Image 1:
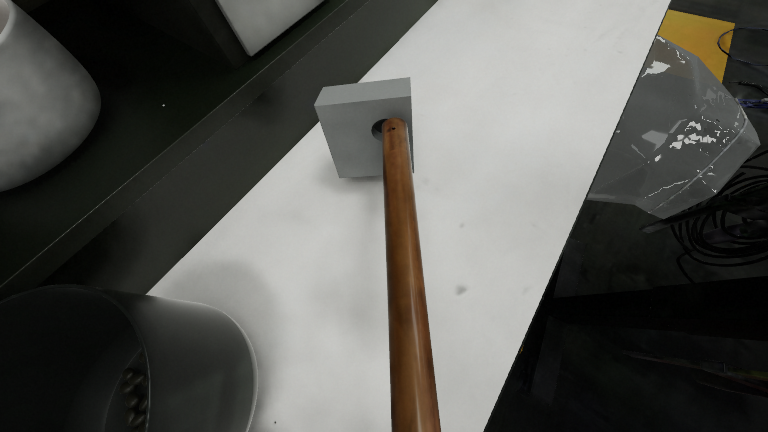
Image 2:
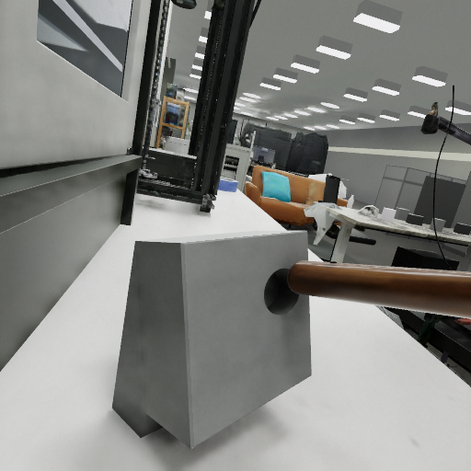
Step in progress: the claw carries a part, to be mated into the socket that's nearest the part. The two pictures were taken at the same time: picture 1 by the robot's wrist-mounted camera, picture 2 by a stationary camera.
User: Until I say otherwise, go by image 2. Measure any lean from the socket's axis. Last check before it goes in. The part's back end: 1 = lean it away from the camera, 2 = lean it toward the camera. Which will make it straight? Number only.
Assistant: 2
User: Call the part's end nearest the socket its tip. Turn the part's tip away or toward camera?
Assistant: away
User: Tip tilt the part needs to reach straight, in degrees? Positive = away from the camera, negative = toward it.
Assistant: +3°
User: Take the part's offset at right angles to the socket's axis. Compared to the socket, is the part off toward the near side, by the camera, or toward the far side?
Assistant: Toward the far side, 4.1 mm.
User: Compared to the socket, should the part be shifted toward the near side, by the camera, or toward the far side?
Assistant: Toward the near side, 4.1 mm.
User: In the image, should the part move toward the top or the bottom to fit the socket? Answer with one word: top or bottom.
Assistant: bottom
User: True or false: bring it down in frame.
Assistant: True
